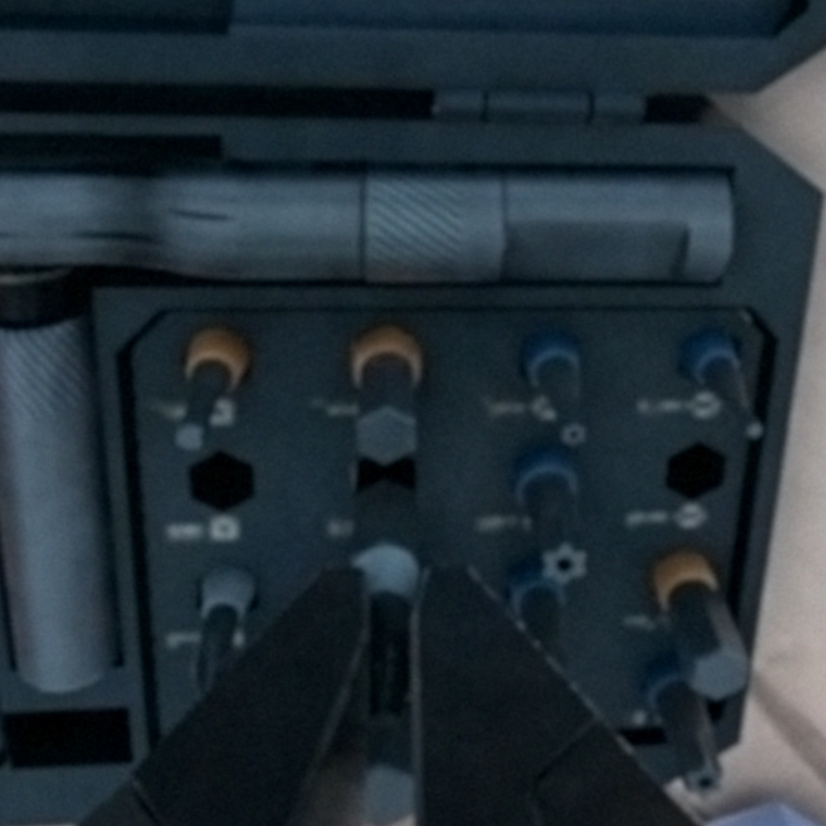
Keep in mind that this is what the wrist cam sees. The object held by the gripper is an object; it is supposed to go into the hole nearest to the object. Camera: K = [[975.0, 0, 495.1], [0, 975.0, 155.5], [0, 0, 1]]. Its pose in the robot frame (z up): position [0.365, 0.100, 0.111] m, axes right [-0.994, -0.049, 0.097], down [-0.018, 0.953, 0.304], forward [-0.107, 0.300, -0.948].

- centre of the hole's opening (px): (385, 478)
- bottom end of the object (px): (385, 504)
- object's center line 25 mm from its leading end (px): (383, 713)
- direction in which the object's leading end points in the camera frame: [-0.10, -0.32, 0.94]
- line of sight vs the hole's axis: 36 degrees
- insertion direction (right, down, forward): [-0.10, -0.30, 0.95]
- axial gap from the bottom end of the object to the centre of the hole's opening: 9 mm
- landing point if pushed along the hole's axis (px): (386, 455)
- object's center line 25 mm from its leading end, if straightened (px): (382, 709)

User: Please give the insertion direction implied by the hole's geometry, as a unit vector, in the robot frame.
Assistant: [0.00, 0.00, -1.00]

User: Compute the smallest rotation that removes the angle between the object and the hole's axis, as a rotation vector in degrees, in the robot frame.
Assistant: [1, 0, 0]

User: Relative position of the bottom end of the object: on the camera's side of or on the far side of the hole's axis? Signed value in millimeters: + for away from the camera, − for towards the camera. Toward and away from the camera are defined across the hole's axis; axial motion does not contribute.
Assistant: -3

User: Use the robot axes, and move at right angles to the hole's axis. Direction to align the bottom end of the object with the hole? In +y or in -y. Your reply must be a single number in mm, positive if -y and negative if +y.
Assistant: -3

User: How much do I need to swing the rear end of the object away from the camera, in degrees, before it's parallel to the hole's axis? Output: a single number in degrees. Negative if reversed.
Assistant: -1
